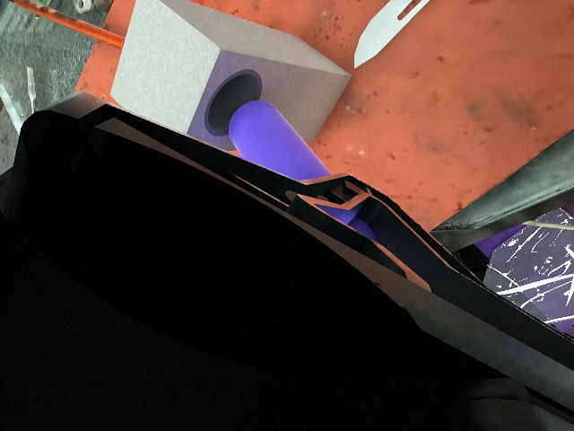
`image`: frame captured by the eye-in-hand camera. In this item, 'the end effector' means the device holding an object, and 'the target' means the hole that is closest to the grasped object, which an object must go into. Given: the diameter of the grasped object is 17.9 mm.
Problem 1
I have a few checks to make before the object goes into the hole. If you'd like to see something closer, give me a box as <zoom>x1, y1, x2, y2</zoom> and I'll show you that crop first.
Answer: <zoom>190, 30, 370, 210</zoom>
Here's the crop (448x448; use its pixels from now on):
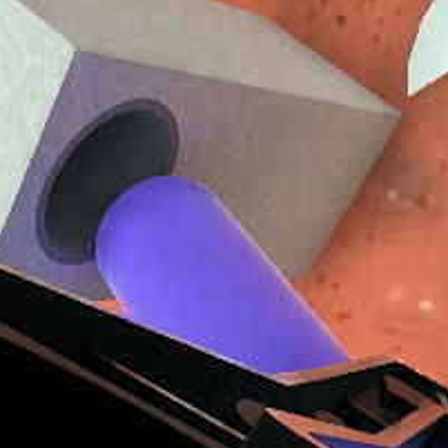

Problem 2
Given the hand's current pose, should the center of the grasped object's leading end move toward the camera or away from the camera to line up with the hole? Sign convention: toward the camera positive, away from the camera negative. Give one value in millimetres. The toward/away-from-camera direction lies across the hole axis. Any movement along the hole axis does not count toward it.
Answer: 11

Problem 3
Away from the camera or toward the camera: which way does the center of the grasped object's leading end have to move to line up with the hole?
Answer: toward

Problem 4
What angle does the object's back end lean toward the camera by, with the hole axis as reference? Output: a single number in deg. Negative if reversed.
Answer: 25

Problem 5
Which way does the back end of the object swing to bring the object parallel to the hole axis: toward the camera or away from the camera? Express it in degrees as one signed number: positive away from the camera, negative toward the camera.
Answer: 25
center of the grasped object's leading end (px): [157, 235]
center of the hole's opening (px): [110, 185]
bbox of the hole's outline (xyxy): [45, 108, 171, 255]
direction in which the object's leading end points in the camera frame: [-0.42, -0.65, 0.64]
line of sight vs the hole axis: 57°
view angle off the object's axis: 37°
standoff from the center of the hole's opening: 3 mm
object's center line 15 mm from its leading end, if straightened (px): [238, 303]
